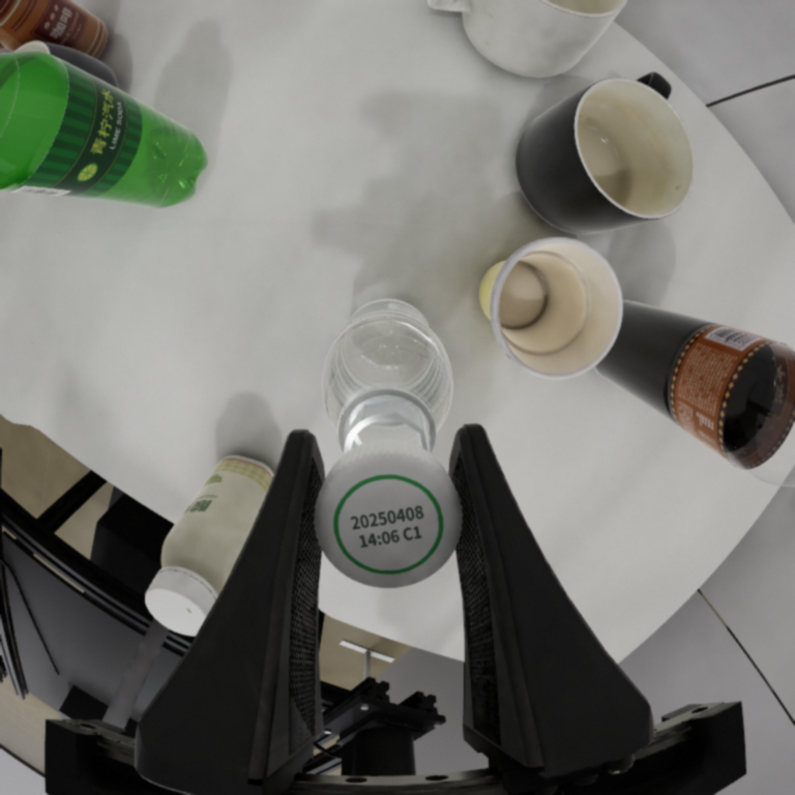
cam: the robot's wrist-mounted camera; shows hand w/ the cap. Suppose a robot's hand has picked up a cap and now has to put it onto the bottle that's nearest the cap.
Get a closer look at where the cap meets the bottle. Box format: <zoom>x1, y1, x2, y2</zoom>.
<zoom>240, 340, 500, 600</zoom>
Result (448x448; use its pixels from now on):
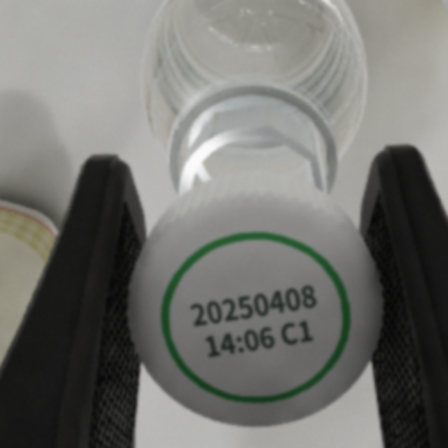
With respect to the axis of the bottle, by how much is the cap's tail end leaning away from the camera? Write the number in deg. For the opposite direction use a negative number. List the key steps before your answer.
If it were straight, the cap would be seen about 34° from end-on
It's seen about 20° from end-on
Its tail end leans 34 - 20 = 14° towards the camera, so its leading end points away from the camera
Answer: -14
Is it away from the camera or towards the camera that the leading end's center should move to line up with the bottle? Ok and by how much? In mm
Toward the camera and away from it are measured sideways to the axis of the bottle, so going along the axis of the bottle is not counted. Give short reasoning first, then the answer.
Leading end at [254, 281], bottle at [253, 196]
Gap along the axis ≈ 27.0 mm
Pushed straight on, it lands at [254, 193]
Its miss has a component of 2.5 px towards the camera
Scale that way ≈ 5.24 px/mm
Offset = 2.5 / 5.24 = 0.5 mm
Answer: 0.5 mm away
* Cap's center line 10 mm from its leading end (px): [255, 308]
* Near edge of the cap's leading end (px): [253, 169]
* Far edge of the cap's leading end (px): [255, 382]
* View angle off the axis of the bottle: 27°
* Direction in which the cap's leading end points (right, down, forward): [-0.03, -0.09, 1.00]
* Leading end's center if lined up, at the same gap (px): [253, 284]
